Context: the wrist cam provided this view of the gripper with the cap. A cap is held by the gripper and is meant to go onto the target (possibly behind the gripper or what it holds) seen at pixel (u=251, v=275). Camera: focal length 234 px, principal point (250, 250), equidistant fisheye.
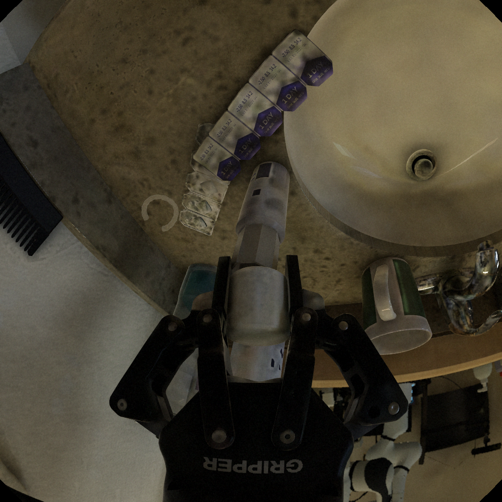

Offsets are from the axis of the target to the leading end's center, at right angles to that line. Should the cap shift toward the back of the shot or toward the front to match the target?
Toward the back

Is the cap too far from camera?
No

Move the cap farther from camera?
Yes

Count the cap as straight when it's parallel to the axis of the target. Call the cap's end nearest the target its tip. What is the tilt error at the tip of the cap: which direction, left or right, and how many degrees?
Left, 7°

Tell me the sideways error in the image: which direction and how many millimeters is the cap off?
Right, 5 mm

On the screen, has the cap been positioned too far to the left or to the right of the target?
It has been positioned too far to the right.
